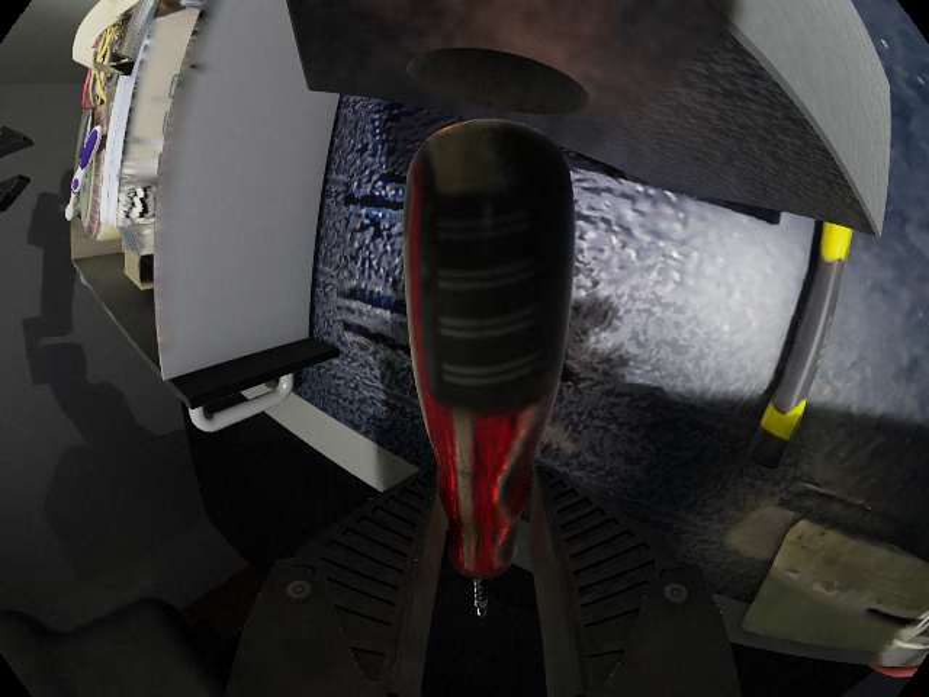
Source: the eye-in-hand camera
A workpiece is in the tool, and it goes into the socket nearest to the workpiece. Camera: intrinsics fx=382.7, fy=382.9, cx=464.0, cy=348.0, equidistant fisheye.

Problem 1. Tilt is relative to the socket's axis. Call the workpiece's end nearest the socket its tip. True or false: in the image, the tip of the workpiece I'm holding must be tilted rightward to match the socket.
True
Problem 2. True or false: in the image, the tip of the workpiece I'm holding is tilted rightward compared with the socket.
False
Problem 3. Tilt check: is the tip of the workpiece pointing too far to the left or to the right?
left
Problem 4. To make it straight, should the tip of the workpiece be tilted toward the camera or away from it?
The tip should be tilted 5.0° away from the camera.
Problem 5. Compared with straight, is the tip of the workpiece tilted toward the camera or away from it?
The tip is tilted 5.0° toward the camera.
